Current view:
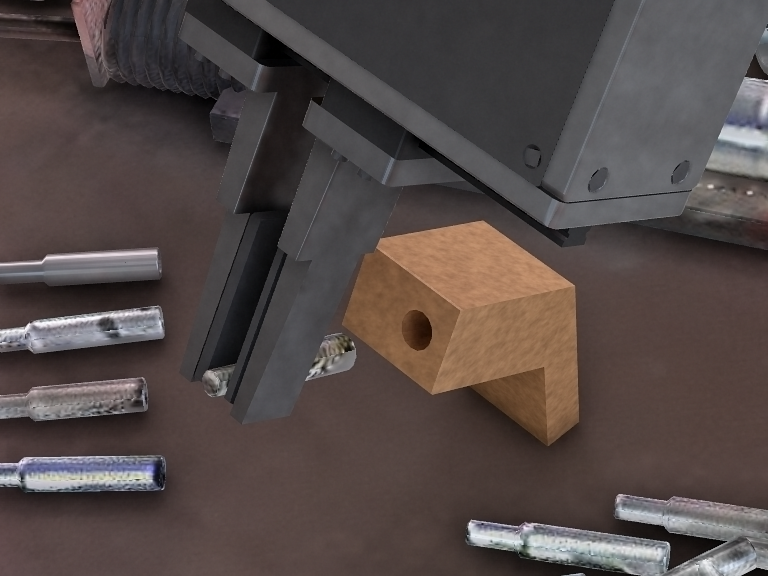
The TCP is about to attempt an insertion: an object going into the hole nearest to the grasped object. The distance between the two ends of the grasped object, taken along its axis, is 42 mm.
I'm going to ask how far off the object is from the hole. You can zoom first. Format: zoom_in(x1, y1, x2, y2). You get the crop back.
zoom_in(290, 260, 450, 420)
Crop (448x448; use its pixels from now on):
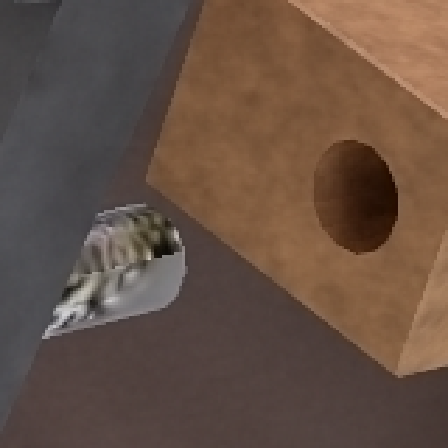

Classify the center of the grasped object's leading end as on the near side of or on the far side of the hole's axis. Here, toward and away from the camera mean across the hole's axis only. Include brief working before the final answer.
Leading end at (150, 256), hole at (354, 196)
Gap along the axis ≈ 19.6 mm
Pushed straight in, it lands at (311, 220)
Its miss has a component of 47.9 px to the far side
Scale that way ≈ 8.54 px/mm
Offset = 47.9 / 8.54 = 5.6 mm
=> far side
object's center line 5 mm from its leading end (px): (107, 266)
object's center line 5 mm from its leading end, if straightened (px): (107, 265)
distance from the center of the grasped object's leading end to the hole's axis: 5.7 mm
